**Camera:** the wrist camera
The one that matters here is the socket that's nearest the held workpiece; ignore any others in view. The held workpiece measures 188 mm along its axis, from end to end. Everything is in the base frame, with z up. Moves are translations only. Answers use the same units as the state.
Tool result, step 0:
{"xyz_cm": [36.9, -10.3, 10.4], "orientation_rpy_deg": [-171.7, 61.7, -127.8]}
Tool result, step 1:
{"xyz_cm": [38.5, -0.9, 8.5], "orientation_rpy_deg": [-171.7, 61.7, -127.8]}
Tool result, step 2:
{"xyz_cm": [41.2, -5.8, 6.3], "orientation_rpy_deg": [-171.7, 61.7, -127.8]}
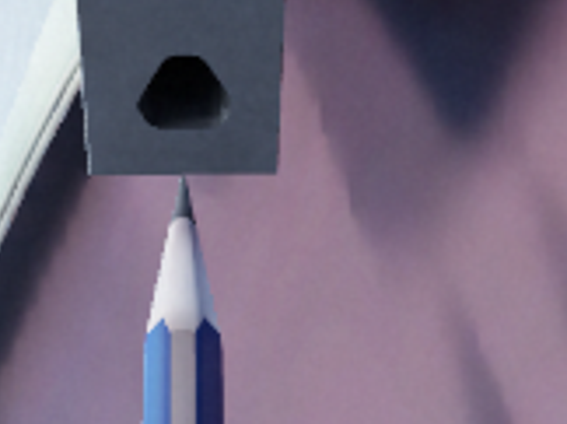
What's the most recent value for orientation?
[-171.7, 61.7, -127.8]

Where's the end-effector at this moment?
[41.2, -5.8, 6.3]

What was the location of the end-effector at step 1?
[38.5, -0.9, 8.5]
